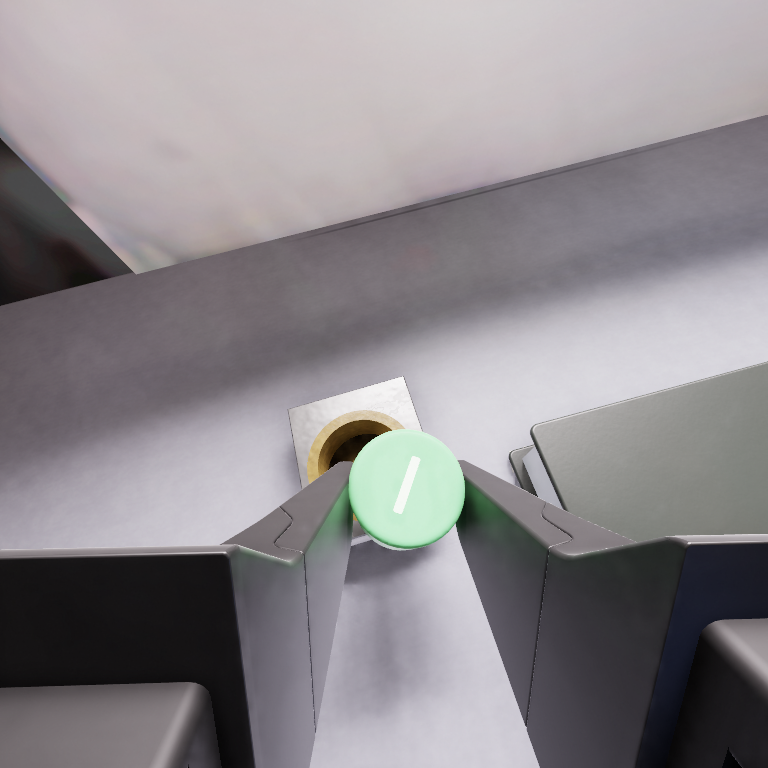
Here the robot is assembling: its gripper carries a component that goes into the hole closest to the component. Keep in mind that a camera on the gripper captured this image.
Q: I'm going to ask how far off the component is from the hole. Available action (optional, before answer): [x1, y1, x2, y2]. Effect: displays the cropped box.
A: [230, 370, 560, 700]
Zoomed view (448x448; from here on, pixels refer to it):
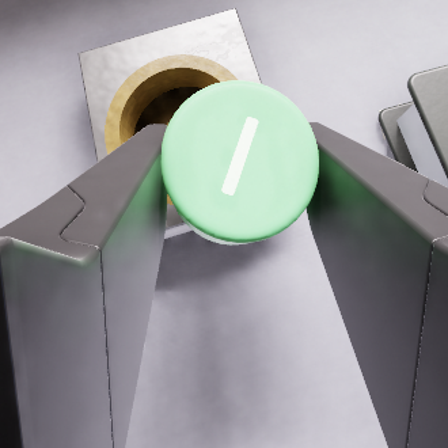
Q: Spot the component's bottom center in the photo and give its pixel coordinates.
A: (231, 176)
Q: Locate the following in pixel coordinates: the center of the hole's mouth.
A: (179, 124)
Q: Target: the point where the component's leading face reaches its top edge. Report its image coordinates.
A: (230, 115)
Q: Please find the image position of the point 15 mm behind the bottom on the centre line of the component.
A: (235, 166)
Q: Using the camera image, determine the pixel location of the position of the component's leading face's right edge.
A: (293, 176)
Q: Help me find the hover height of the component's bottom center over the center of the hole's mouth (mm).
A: 15.1
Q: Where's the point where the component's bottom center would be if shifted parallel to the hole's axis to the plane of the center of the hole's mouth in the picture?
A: (233, 186)
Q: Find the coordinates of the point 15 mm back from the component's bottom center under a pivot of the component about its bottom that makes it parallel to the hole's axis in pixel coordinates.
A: (228, 164)
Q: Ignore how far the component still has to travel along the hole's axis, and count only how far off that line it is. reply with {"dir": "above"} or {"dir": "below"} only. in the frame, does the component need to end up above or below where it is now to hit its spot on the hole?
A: {"dir": "above"}
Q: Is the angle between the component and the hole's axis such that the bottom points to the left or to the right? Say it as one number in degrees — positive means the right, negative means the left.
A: -6
